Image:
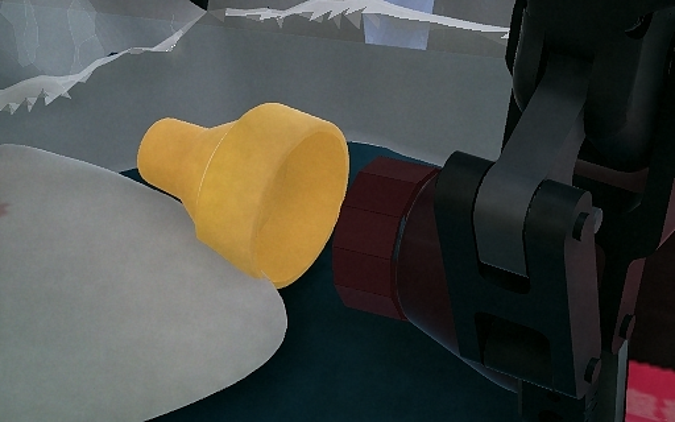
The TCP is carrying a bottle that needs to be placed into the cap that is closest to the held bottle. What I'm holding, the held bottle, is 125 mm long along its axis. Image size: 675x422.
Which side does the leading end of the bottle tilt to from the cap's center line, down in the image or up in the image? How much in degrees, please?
Down, 8°

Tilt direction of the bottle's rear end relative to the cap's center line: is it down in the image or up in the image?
Up

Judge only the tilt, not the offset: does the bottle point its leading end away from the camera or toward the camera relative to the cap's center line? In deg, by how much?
Away, 2°

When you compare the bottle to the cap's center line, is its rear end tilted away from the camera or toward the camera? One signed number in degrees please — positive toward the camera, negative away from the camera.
2
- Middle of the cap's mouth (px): (302, 207)
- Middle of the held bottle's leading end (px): (370, 232)
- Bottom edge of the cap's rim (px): (272, 281)
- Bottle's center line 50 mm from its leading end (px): (565, 277)
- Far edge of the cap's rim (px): (334, 220)
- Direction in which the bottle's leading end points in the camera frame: [-0.87, -0.20, 0.46]

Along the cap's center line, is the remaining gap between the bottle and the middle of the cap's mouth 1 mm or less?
No
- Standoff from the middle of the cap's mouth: 0.020 m
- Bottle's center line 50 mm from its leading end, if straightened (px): (558, 307)
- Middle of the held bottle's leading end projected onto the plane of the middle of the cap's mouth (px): (301, 205)
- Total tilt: 8°
